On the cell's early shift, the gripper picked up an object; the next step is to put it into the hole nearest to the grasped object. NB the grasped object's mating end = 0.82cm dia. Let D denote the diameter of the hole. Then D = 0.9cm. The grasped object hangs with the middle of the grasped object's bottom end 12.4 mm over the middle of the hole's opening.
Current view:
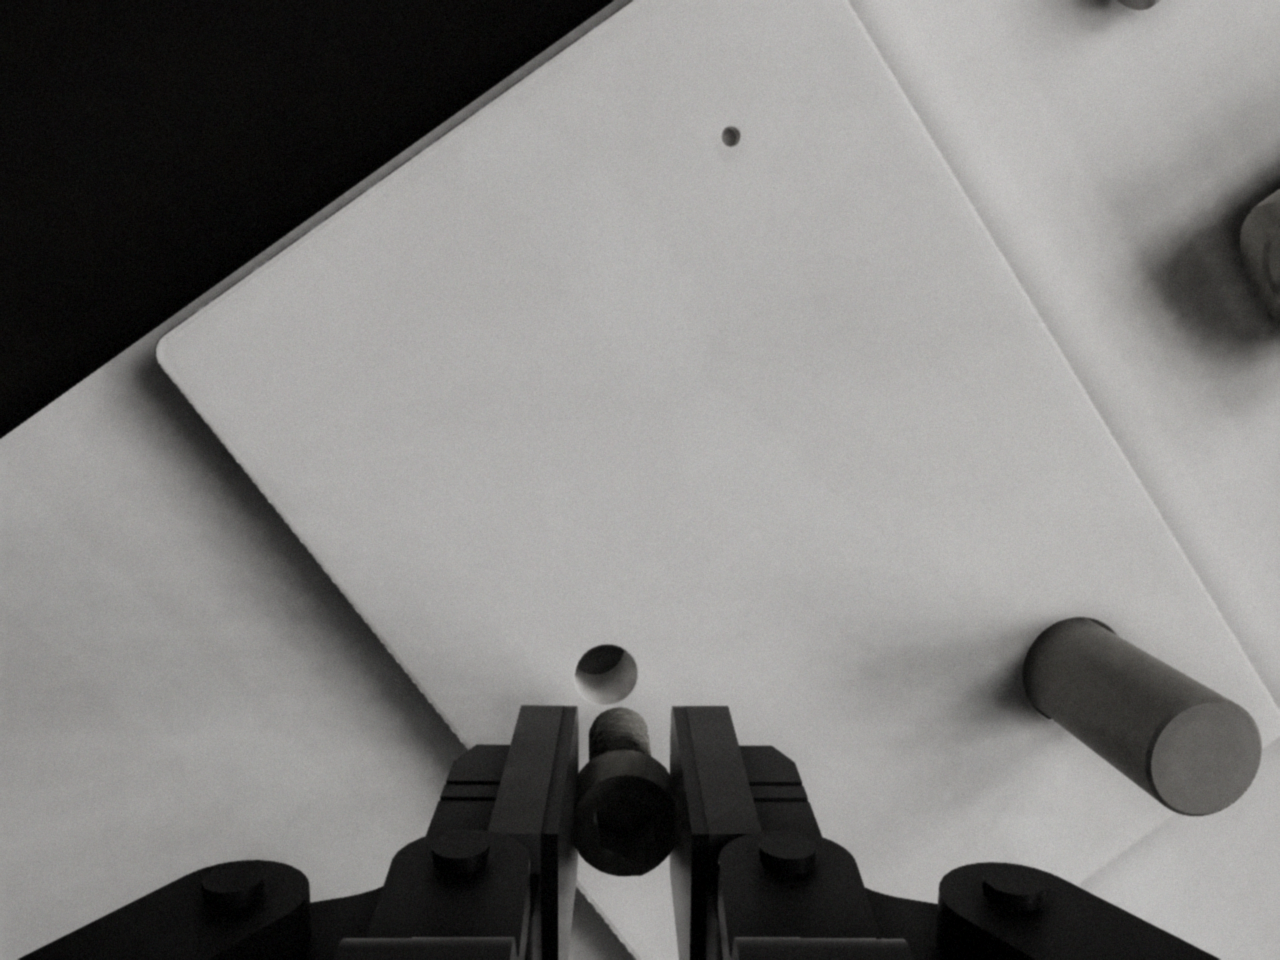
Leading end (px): (618, 735)
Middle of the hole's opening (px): (606, 675)
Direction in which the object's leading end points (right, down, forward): [-0.04, -0.18, 0.98]
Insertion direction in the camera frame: [-0.14, -0.17, 0.98]
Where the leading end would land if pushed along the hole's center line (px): (608, 704)
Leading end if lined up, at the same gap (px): (616, 703)
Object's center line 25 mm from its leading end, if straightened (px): (644, 812)
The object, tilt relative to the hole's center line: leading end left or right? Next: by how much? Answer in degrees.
Right, 5.4°
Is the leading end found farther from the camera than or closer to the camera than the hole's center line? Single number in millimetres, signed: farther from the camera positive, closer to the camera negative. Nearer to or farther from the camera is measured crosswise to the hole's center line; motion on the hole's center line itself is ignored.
4
